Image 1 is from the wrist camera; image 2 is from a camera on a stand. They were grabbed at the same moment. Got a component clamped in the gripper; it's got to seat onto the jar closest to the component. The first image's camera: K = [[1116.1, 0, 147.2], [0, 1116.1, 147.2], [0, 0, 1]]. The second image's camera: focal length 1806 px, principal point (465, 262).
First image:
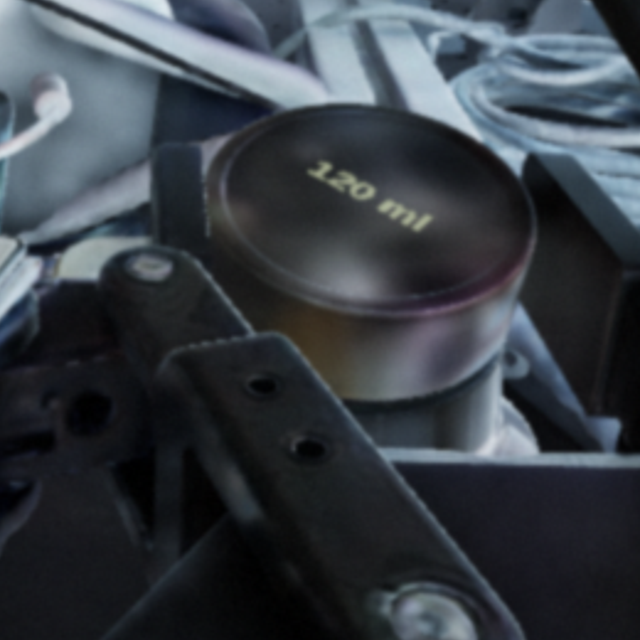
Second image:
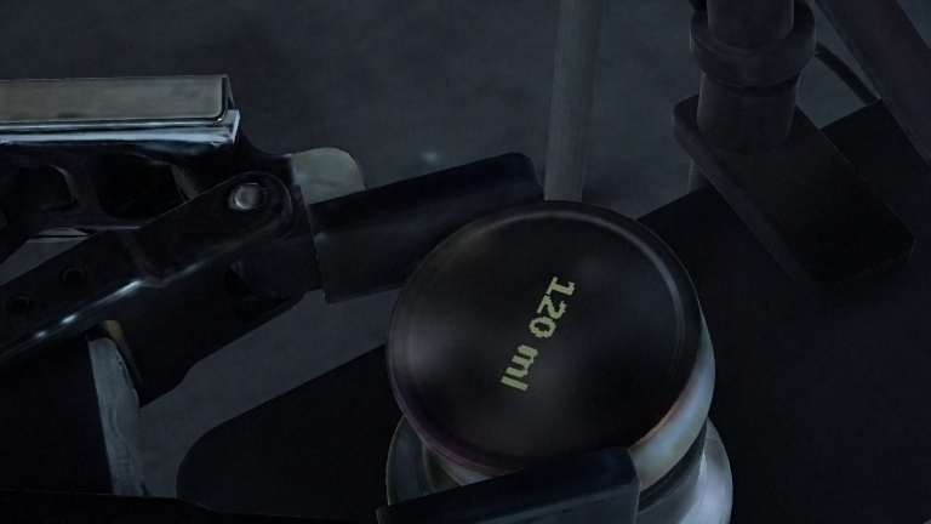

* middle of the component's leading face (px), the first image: (352, 279)
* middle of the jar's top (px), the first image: (351, 327)
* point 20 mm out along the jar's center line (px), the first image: (349, 209)
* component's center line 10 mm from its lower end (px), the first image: (362, 228)
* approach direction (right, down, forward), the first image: [0.07, 0.94, 0.33]
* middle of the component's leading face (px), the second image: (561, 376)
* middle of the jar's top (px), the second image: (563, 405)
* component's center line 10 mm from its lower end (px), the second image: (547, 350)
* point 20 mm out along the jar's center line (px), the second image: (568, 333)
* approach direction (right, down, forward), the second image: [0.01, 0.62, 0.78]
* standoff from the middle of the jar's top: 8.8 mm
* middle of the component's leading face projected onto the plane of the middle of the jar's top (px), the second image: (559, 407)
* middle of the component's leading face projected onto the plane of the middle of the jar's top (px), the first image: (353, 330)

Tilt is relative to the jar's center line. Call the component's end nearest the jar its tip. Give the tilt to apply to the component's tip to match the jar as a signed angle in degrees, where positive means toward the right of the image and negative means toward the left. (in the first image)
+8°

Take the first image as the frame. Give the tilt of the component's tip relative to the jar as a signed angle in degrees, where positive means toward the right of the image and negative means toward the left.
-8°

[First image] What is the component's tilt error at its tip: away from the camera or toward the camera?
The tip is off by 15° away from the camera.

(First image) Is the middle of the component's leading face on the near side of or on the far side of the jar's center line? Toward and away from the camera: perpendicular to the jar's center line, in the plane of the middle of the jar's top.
near side

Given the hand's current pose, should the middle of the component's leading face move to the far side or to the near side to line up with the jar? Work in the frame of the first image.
far side

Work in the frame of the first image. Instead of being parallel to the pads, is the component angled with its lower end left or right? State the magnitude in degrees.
1° left

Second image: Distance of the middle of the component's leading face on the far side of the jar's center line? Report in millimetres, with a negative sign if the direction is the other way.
-0.4
